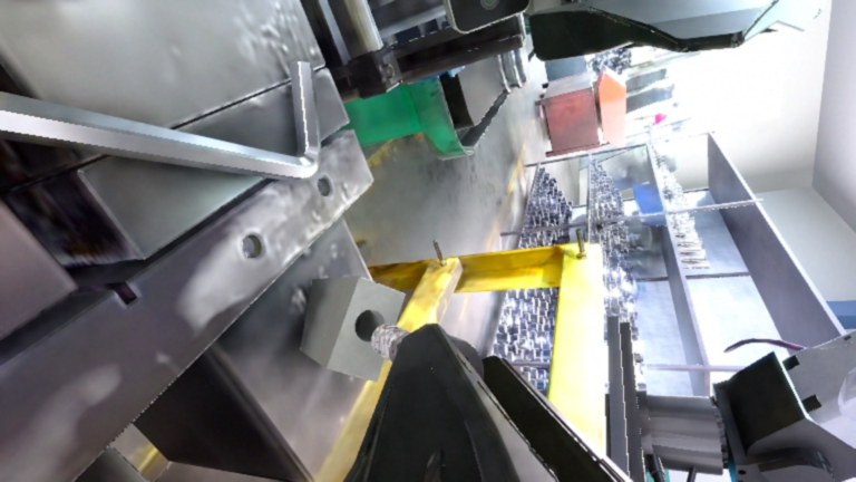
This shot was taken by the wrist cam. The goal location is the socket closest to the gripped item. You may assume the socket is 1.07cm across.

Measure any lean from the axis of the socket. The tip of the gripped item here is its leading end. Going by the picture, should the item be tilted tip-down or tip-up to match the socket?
tip-down
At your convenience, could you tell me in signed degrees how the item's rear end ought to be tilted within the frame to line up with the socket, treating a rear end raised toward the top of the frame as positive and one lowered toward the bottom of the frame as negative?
+4.2°
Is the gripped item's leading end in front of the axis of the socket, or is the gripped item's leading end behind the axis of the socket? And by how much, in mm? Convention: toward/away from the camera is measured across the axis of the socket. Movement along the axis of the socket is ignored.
1.6 mm behind
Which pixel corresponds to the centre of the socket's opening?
(370, 325)
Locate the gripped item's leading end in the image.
(385, 338)
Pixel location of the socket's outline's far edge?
(384, 329)
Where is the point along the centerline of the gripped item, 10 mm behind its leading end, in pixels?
(396, 345)
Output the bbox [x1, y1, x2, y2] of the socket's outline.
[354, 309, 385, 342]
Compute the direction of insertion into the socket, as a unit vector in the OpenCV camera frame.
[-0.46, 0.10, 0.88]
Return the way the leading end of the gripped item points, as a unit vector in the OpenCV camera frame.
[-0.41, 0.04, 0.91]
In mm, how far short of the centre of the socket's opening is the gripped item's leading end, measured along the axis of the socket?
12.0 mm
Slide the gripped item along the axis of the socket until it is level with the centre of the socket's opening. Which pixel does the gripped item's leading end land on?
(372, 334)
